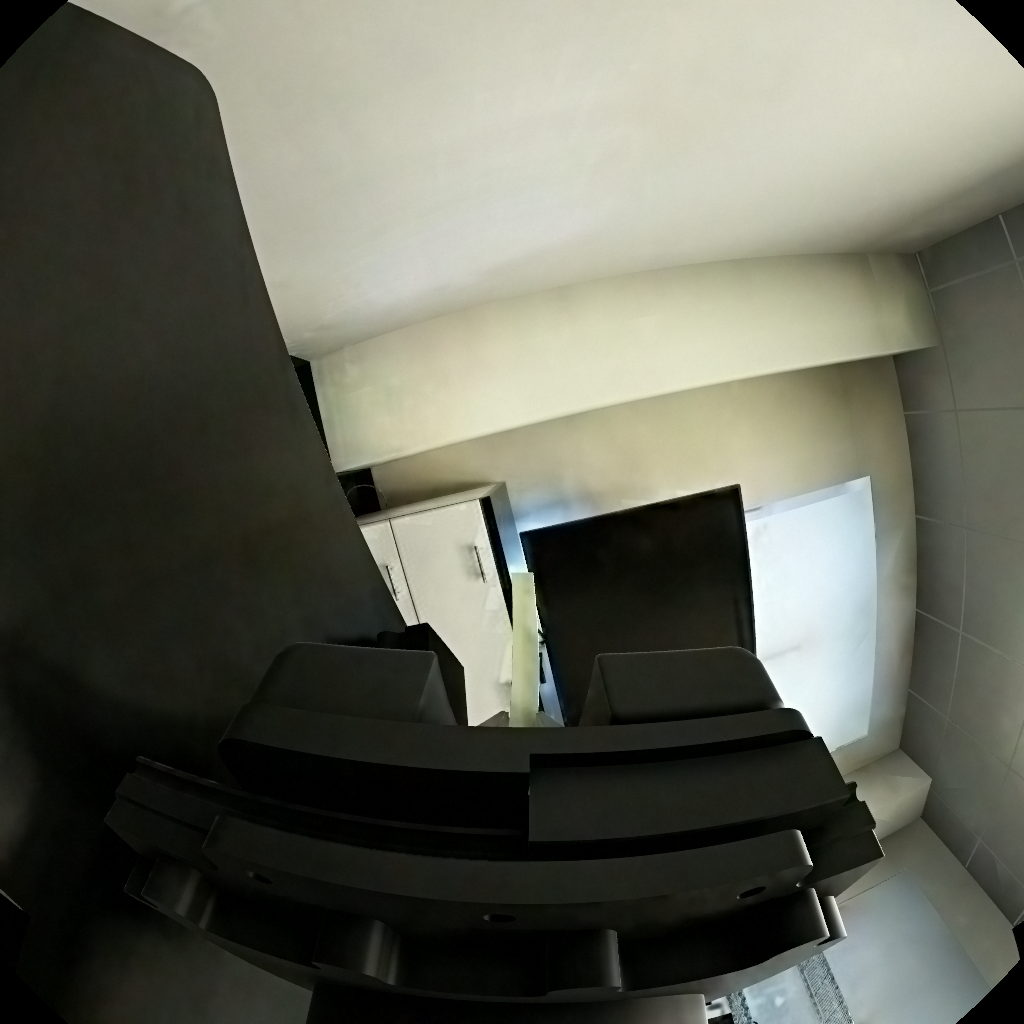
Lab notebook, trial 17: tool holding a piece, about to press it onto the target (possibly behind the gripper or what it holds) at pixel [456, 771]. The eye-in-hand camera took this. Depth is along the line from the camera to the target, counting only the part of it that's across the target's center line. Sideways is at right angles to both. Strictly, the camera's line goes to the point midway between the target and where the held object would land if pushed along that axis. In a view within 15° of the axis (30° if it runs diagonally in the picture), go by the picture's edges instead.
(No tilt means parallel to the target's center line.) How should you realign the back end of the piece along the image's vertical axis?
Tilt it up
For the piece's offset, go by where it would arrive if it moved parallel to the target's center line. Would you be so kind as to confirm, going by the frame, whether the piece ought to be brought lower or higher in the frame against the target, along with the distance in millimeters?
Lower, 28.4 mm
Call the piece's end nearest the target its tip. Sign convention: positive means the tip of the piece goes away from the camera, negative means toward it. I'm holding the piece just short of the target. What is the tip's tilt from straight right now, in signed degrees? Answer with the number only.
-9.1
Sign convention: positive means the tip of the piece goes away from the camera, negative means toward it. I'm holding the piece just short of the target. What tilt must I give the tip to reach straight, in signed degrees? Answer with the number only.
9.1
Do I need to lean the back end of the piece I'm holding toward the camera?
Yes.
